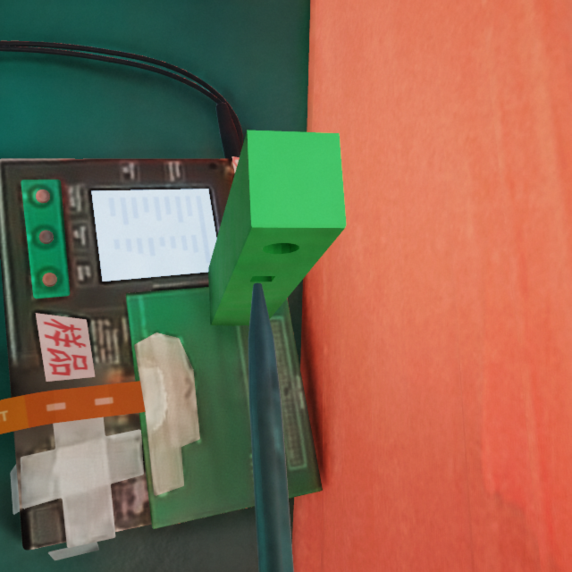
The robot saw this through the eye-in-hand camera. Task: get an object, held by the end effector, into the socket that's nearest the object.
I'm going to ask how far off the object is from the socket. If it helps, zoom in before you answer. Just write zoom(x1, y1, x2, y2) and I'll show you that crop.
zoom(130, 190, 370, 430)
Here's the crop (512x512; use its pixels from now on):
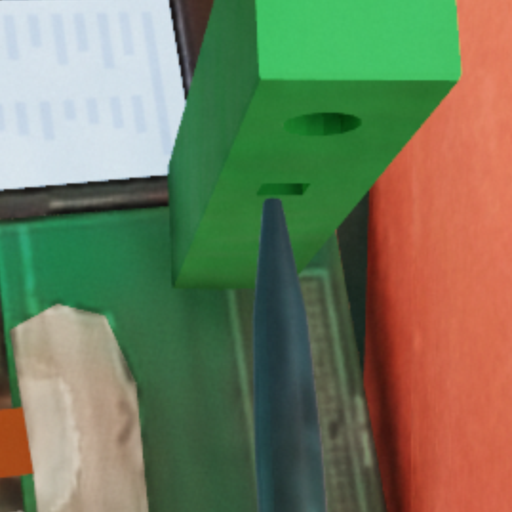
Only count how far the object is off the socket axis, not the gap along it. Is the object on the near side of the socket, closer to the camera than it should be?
No
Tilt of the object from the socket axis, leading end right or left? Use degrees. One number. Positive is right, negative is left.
-1
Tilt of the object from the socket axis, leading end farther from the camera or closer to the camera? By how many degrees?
6° farther
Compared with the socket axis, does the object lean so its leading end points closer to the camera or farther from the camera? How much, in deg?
6° farther
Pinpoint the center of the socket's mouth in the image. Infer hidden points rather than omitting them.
(321, 124)
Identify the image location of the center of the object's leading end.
(272, 199)
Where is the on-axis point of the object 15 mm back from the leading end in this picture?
(281, 341)
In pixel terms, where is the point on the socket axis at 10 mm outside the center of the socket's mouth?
(326, 220)
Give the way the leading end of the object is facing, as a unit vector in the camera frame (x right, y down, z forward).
[-0.08, -0.94, 0.33]
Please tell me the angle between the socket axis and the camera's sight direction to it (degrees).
73
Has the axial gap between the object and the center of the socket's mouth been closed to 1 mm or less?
No
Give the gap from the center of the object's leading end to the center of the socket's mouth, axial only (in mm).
6.9
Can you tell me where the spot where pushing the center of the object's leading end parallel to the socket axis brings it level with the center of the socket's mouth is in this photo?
(269, 135)
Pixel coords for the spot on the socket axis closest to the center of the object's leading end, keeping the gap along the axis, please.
(325, 190)
